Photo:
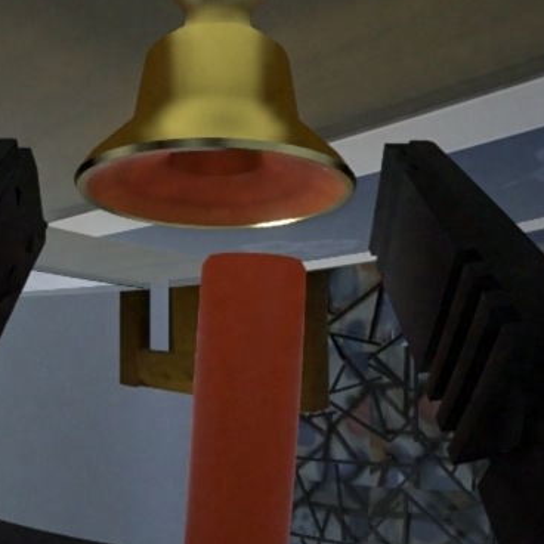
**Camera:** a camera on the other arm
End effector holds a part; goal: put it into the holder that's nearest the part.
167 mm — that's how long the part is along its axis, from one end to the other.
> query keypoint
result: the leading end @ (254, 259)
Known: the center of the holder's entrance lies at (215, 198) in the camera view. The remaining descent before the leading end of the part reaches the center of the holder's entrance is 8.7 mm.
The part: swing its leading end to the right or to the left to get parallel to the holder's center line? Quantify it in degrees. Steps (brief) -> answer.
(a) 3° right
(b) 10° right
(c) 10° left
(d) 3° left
Leading end at (254, 259)
20 mm back along its center line: (244, 438)
If it were straight, that would be at (254, 439)
The difference has a component of 10.6 px to the left
At about 9.37 px/mm, that's 10.6 / 9.37 = 1.1 mm
Its back end leans asin(1.1 / 20) = 3° that way, so its leading end points to the right
So: d
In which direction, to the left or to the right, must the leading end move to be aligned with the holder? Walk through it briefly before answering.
Leading end at (254, 259), holder at (215, 198)
Gap along the axis ≈ 8.7 mm
Pushed straight in, it lands at (253, 185)
Its miss has a component of 38.7 px to the right
Scale that way ≈ 8.33 px/mm
Offset = 38.7 / 8.33 = 4.6 mm
So: left
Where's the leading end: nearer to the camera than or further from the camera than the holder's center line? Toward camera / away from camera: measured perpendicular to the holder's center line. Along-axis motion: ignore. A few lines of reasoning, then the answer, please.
Leading end at (254, 259), holder at (215, 198)
Gap along the axis ≈ 8.7 mm
Pushed straight in, it lands at (253, 185)
Its miss has a component of 12.7 px nearer to the camera
Scale that way ≈ 2.44 px/mm
Offset = 12.7 / 2.44 = 5.2 mm
So: nearer
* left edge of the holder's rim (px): (95, 196)
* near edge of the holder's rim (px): (210, 153)
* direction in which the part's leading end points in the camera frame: [0.06, -0.94, 0.34]
